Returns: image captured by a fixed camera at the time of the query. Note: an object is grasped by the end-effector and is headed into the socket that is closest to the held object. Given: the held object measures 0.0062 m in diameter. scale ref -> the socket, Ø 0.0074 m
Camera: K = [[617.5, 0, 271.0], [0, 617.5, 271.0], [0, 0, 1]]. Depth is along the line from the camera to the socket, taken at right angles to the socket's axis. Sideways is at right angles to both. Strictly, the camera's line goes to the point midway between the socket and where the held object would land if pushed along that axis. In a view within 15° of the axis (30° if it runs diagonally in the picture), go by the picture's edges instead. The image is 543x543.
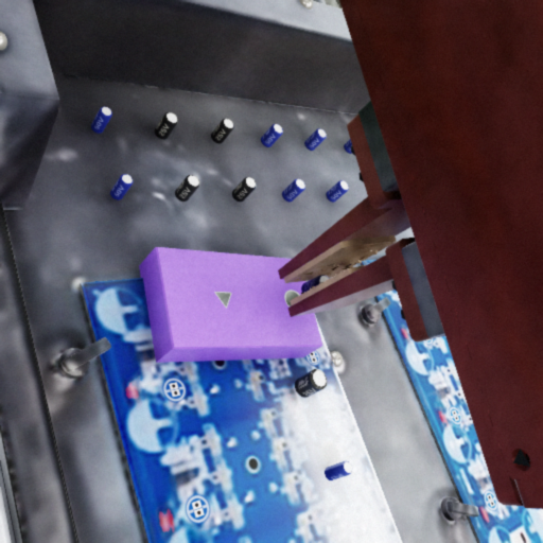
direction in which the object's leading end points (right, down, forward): [-0.53, 0.31, 0.79]
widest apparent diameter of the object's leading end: 17 px
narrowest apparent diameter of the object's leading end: 13 px
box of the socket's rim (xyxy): [285, 291, 301, 309]
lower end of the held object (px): (307, 290)
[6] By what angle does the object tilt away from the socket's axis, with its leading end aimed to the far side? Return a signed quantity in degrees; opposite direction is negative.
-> 6
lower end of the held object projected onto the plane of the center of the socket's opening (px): (294, 300)
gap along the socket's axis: 8.7 mm
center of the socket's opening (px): (293, 300)
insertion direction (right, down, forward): [-0.54, 0.44, 0.71]
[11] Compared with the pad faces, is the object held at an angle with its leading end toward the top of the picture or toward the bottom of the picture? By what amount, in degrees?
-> Hard to tell from this view: probably between 52 deg up and 16 deg down. I'd look again from closer, or from another side.
